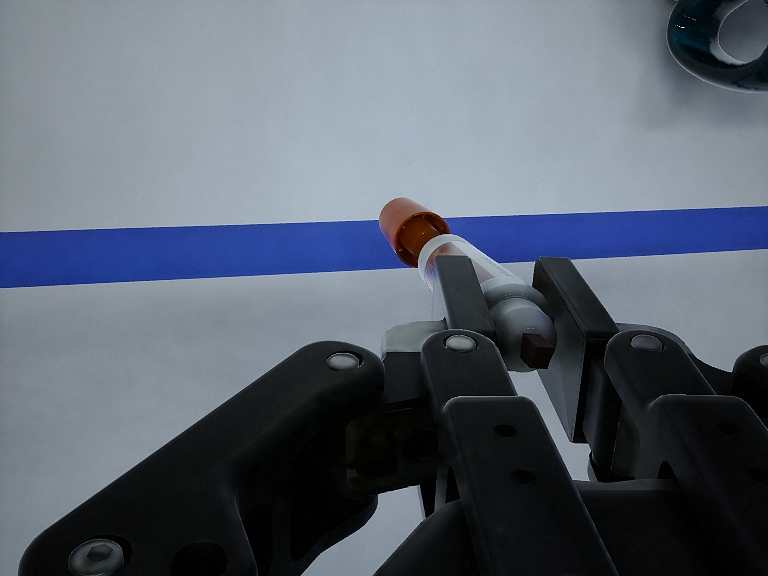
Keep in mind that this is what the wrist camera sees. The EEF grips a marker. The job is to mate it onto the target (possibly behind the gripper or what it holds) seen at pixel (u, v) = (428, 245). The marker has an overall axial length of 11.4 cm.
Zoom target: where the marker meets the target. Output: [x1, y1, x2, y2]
[400, 210, 500, 310]
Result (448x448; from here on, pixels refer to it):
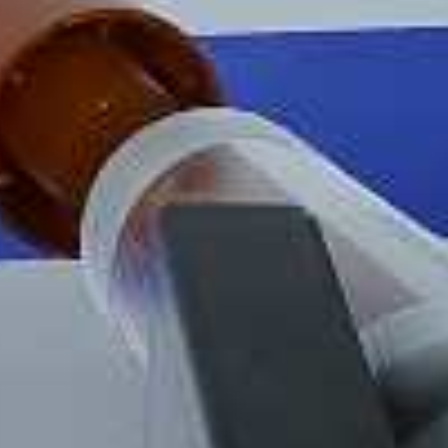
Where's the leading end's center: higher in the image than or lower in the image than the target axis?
Lower
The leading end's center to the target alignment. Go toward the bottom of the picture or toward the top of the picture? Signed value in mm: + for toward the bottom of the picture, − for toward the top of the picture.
-4.4
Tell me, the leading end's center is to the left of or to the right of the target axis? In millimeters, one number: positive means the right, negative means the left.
4.4
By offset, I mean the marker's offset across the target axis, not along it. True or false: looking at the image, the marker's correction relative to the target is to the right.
False
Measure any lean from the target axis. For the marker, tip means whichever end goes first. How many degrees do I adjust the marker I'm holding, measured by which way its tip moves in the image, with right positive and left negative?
-12°
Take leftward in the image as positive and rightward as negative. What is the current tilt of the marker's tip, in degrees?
-12°
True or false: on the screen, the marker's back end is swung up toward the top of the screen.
True
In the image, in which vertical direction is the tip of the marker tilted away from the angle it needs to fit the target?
Down
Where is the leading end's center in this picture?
[210, 238]
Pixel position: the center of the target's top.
[128, 161]
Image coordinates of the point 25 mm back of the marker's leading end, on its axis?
[268, 296]
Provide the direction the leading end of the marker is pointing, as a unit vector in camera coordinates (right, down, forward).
[-0.06, -0.17, 0.98]
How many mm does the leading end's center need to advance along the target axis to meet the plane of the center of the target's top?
4.3 mm
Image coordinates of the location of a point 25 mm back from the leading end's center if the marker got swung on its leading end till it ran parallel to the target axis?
[353, 376]
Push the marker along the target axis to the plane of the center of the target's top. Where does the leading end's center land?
[188, 216]
